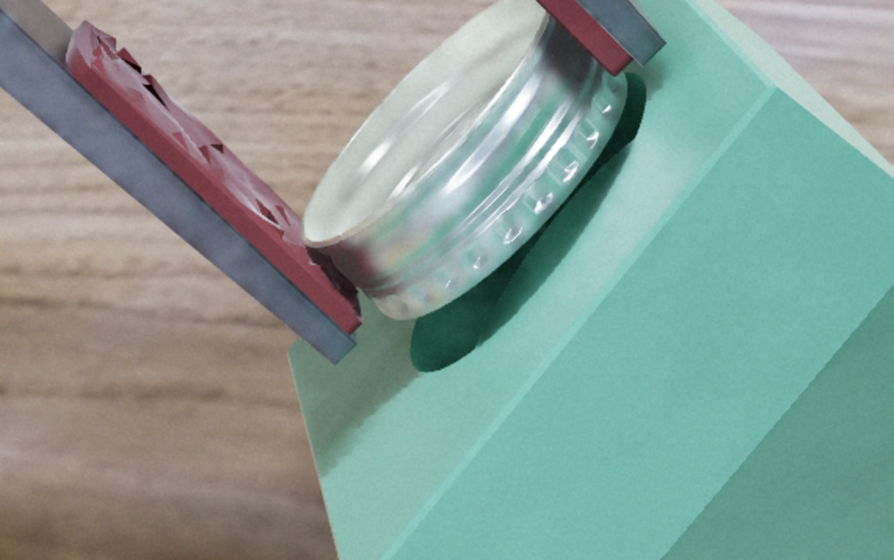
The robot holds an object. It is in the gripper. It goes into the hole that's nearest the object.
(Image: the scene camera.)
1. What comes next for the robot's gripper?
Swing the object's rear end 7° toward the bottom of the picture, pivoting on its leading end. Shift the object 3.9 mm toward the viewer. Then guide it straight in.
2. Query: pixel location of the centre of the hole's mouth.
(525, 221)
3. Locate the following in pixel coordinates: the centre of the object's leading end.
(506, 197)
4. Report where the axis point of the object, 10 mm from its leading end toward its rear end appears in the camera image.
(445, 137)
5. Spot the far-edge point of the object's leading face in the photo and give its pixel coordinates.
(472, 170)
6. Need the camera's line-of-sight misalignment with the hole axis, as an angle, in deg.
74°
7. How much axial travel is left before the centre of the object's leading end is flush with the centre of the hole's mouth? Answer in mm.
2.4 mm
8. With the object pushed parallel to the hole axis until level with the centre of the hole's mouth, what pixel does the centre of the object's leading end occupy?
(523, 209)
